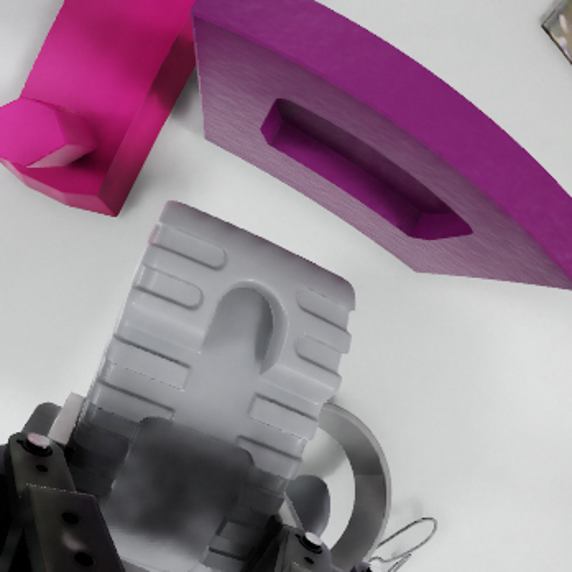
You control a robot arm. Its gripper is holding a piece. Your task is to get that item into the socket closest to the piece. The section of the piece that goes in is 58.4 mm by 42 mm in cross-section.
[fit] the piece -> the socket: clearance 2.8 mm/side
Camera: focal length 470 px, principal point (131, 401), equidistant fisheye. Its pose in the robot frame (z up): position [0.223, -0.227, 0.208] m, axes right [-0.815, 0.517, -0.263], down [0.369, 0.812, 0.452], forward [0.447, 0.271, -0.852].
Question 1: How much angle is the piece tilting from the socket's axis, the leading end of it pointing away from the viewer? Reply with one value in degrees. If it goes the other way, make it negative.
0

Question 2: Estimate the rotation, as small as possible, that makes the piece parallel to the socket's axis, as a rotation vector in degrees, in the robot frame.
[1, 2, -7]

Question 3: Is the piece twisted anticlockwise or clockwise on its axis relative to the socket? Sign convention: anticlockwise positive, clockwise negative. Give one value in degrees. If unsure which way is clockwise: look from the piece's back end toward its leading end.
-7

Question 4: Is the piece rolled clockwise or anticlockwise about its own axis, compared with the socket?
clockwise

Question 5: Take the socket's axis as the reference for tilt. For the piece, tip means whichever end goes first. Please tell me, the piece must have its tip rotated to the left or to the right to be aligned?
To the right.

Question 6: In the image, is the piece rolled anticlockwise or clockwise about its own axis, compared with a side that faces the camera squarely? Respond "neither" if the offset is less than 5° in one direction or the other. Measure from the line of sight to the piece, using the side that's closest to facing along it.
clockwise

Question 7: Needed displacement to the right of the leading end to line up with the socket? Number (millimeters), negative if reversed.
15.9

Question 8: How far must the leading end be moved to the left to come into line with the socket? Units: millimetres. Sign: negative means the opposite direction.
-15.9

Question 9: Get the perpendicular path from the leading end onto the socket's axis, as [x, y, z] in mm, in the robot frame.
[-8.4, 13.6, 0.0]

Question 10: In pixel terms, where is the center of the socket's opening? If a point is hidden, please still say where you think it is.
(360, 176)

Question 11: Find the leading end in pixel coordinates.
(260, 238)

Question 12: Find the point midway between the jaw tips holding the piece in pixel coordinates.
(161, 452)

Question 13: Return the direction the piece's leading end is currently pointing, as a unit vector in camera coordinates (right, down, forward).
[0.37, -0.88, -0.31]

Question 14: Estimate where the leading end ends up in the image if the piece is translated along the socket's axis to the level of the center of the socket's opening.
(313, 145)
